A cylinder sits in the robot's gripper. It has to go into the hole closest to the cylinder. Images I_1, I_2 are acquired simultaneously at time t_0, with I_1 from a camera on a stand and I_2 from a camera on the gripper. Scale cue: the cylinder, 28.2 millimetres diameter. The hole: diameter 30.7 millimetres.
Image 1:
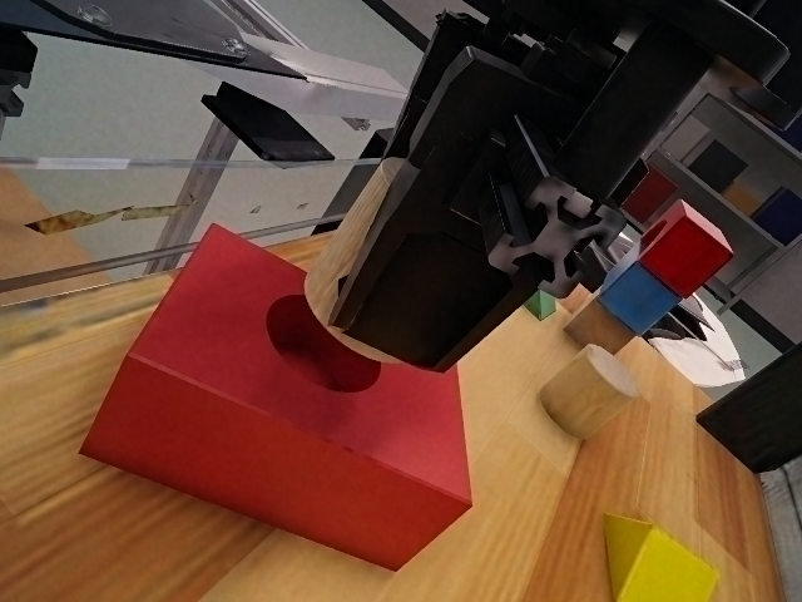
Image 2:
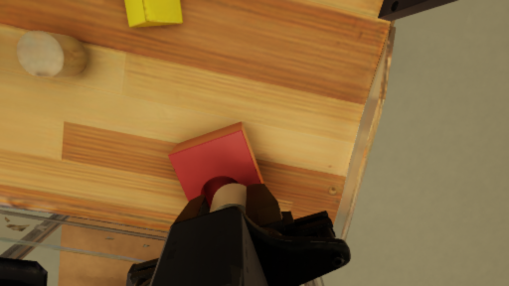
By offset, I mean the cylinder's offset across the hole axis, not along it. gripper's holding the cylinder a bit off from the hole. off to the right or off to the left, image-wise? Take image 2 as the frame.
to the right

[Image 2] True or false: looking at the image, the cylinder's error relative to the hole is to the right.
True

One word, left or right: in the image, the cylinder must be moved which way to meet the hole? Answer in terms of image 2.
left

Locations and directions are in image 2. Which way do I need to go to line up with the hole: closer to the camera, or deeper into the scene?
Deeper into the scene.

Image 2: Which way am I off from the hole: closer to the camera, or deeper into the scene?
Closer to the camera.
